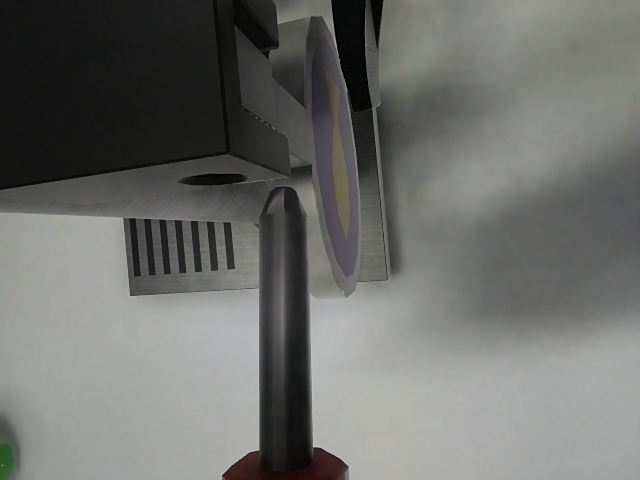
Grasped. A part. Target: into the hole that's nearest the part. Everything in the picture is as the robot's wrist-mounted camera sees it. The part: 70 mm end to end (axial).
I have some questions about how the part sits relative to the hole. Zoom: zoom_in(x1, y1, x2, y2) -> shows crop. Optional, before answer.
zoom_in(130, 90, 440, 400)
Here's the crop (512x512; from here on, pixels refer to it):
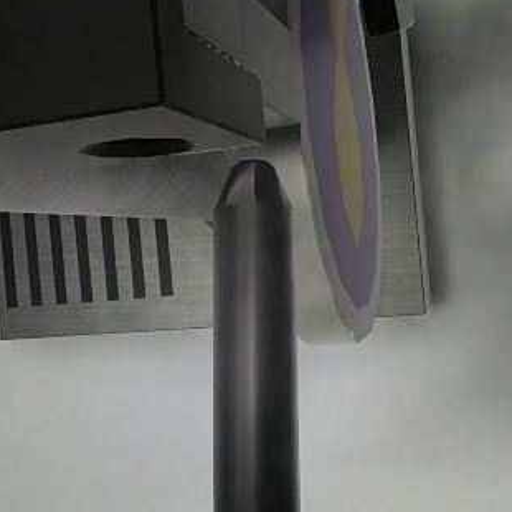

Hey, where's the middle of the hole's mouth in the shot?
(139, 144)

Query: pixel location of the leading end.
(253, 164)

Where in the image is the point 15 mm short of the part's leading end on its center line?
(255, 350)

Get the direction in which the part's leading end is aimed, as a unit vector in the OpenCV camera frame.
[-0.03, -0.98, 0.17]

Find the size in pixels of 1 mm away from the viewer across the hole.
2.3

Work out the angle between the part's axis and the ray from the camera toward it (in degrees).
72.9

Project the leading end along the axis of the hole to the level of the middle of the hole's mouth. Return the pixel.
(250, 132)

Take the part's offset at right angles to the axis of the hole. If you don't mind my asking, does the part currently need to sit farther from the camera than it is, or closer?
farther

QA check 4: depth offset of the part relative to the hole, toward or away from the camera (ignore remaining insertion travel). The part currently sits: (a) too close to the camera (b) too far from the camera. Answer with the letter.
a

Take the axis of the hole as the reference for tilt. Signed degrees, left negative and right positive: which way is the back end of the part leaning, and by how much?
-5.1°

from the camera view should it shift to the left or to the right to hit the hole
to the left

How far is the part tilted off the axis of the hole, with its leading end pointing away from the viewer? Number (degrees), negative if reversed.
9.2

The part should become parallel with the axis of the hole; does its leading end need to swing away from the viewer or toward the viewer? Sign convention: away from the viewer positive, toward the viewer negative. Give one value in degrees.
-9.2
